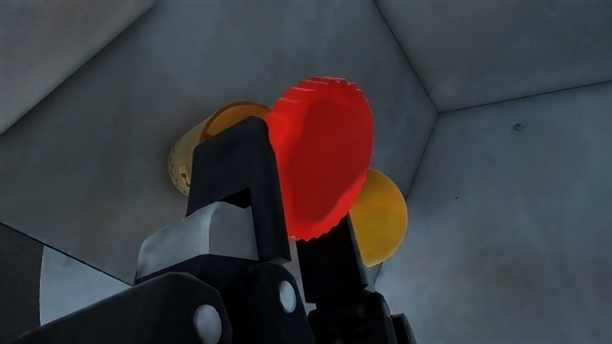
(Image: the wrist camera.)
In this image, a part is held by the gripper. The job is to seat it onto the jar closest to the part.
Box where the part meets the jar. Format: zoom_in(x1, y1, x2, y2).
zoom_in(90, 14, 420, 344)
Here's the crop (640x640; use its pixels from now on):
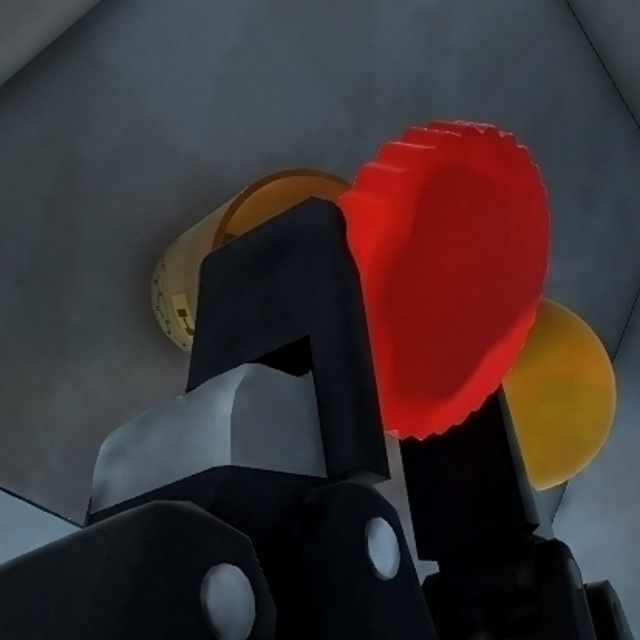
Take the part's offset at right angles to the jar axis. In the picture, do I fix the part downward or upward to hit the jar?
Fix it upward in the picture.
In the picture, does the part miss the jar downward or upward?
It misses downward in the picture.
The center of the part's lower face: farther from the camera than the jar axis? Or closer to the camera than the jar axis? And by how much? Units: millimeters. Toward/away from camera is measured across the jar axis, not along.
Farther, 2 mm
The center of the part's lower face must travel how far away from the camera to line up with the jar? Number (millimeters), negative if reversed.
-2
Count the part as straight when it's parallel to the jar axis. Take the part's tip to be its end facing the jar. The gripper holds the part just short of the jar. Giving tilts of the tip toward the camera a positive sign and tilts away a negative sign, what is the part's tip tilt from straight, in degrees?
+8°
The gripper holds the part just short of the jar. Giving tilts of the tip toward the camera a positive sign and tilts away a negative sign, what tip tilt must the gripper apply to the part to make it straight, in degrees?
-8°
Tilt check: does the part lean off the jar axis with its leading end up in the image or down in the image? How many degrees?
Up, 19°
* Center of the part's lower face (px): (430, 279)
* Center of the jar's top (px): (319, 278)
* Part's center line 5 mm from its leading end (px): (453, 287)
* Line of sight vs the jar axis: 31°
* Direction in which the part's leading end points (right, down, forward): [-0.74, -0.27, 0.62]
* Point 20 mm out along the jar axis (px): (376, 270)
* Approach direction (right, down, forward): [-0.64, 0.04, 0.77]
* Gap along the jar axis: 32 mm
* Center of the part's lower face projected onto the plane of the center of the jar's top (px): (327, 290)
